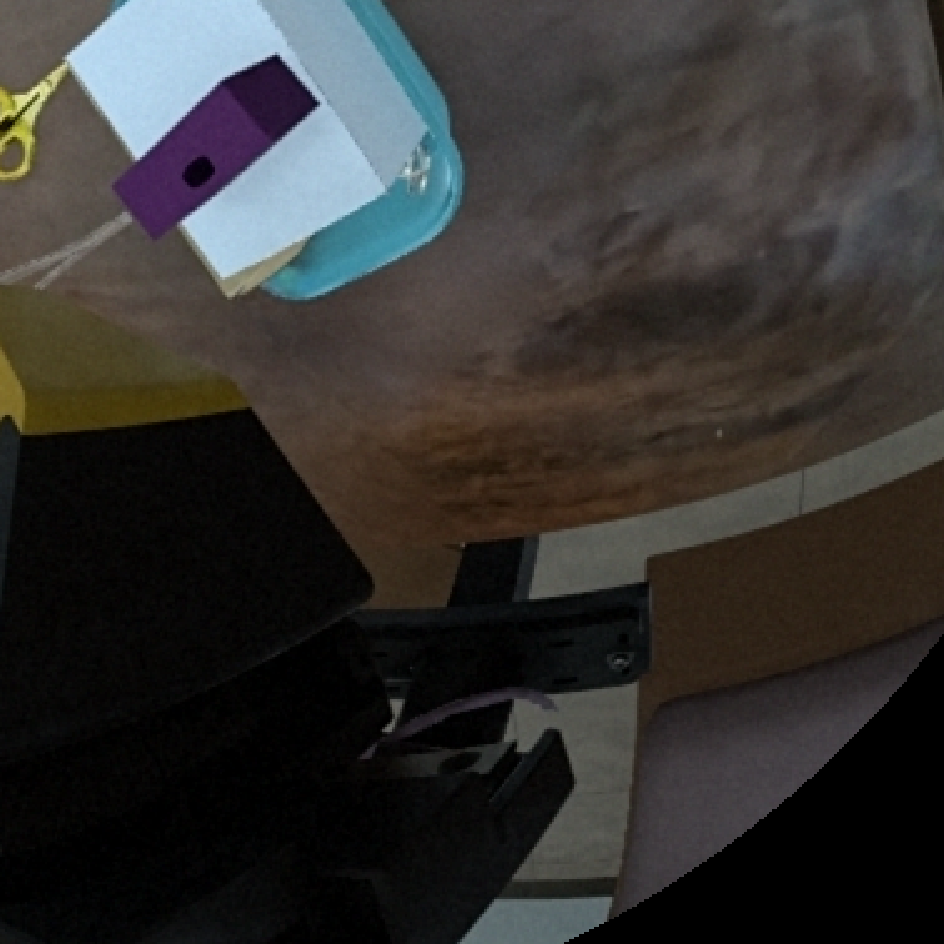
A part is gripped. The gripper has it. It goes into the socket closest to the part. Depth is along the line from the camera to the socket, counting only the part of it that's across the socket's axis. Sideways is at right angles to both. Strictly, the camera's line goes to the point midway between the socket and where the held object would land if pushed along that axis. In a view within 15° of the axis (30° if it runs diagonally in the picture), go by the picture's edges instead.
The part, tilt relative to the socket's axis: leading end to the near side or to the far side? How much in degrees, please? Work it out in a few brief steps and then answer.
If it were straight, the part would be seen about 40° from end-on
It's seen about 41° from end-on
Its back end leans 41 - 40 = 1° to the far side, so its leading end points to the near side
Answer: near side, 1°
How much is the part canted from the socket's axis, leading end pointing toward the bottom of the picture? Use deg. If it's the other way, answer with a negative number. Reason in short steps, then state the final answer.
Leading end at [126, 219]
20 mm back along its center line: [64, 258]
If it were straight, that would be at [66, 257]
The difference has a component of 0.5 px toward the bottom of the picture
At about 5.56 px/mm, that's 0.5 / 5.56 = 0.1 mm
Its back end leans asin(0.1 / 20) = 0° that way
Answer: 0
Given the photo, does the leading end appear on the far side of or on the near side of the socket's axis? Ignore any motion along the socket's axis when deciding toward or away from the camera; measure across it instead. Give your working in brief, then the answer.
Leading end at [126, 219], socket at [198, 172]
Gap along the axis ≈ 37.3 mm
Pushed straight in, it lands at [209, 164]
Its miss has a component of 13.3 px to the near side
Scale that way ≈ 3.49 px/mm
Offset = 13.3 / 3.49 = 3.8 mm
Answer: near side
